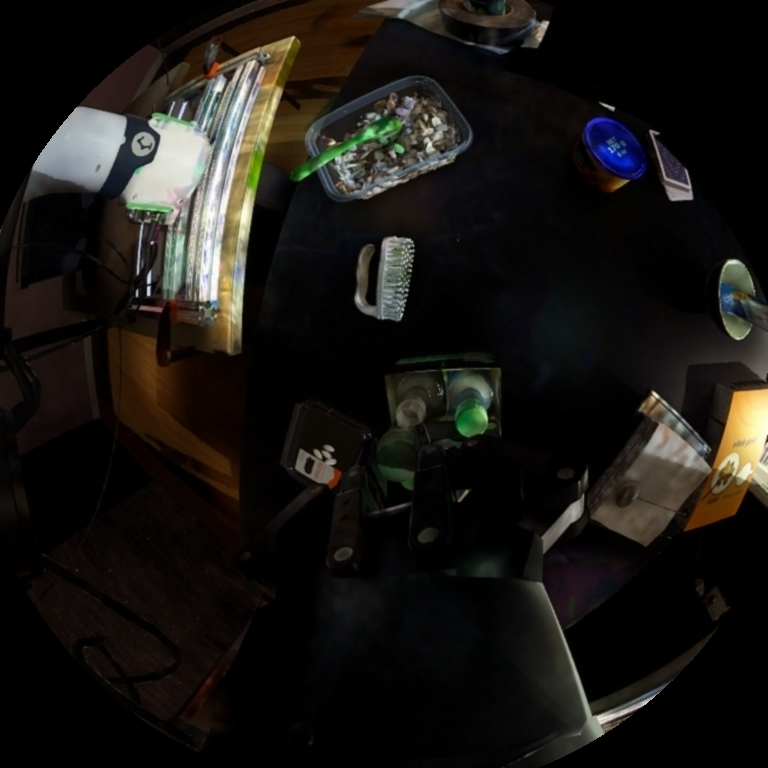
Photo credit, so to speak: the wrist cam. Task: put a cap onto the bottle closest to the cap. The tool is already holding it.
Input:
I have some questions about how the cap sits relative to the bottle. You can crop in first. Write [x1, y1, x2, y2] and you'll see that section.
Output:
[350, 370, 460, 480]
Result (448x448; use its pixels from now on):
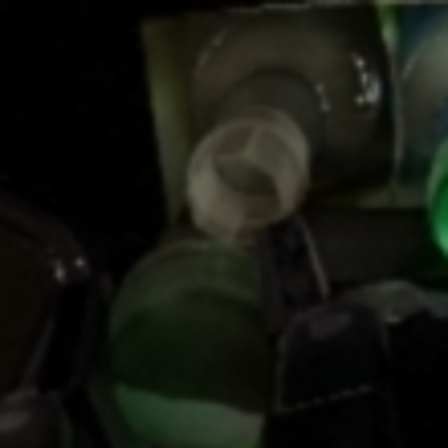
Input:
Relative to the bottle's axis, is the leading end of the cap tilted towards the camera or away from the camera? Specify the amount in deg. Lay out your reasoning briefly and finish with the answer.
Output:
Leading end at (198, 317)
20 mm back along its center line: (199, 379)
If it were straight, that would be at (166, 390)
The difference has a component of 21.2 px towards the camera
At about 6.16 px/mm, that's 21.2 / 6.16 = 3.4 mm
Its back end leans asin(3.4 / 20) = 10° that way, so its leading end points away from the camera
=> 10° away
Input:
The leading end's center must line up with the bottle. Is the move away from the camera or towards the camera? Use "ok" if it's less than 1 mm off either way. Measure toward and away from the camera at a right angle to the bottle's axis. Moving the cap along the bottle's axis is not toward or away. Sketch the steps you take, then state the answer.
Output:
Leading end at (198, 317), bottle at (237, 200)
Gap along the axis ≈ 57.6 mm
Pushed straight on, it lands at (262, 170)
Its miss has a component of 37.8 px towards the camera
Scale that way ≈ 4.7 px/mm
Offset = 37.8 / 4.7 = 8.0 mm
=> away
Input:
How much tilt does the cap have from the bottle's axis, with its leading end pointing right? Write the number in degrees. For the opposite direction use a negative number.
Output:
-10
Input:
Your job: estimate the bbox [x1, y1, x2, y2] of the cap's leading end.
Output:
[113, 238, 283, 392]
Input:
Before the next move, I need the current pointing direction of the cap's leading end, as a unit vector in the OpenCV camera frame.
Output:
[0.04, -0.20, 0.98]
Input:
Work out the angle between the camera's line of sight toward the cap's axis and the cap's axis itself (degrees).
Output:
24
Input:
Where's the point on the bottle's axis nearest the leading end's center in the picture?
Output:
(166, 352)
